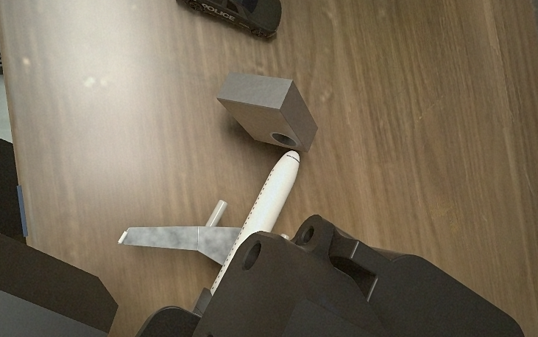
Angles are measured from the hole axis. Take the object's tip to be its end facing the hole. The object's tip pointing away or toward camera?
away
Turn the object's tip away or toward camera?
toward
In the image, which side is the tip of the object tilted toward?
Right
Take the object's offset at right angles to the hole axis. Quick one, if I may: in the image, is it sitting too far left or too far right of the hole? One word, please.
right
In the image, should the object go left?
Yes
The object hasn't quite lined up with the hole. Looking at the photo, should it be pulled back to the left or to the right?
It should be pulled back to the left.
